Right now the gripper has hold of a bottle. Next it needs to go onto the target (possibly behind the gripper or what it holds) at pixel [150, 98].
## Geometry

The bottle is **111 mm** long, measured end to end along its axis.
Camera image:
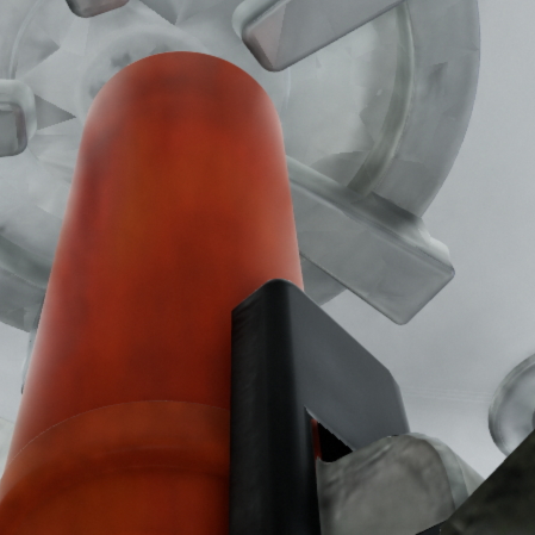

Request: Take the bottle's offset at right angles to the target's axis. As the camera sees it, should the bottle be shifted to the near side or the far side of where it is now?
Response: the near side

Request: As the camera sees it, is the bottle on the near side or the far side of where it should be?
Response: the far side

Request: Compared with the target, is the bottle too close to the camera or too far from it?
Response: Too far

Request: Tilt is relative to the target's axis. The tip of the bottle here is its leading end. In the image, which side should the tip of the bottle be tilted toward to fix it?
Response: Left

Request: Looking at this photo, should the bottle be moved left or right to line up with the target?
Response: It should be moved left.

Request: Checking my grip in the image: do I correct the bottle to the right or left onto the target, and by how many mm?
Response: Left, 5.8 mm
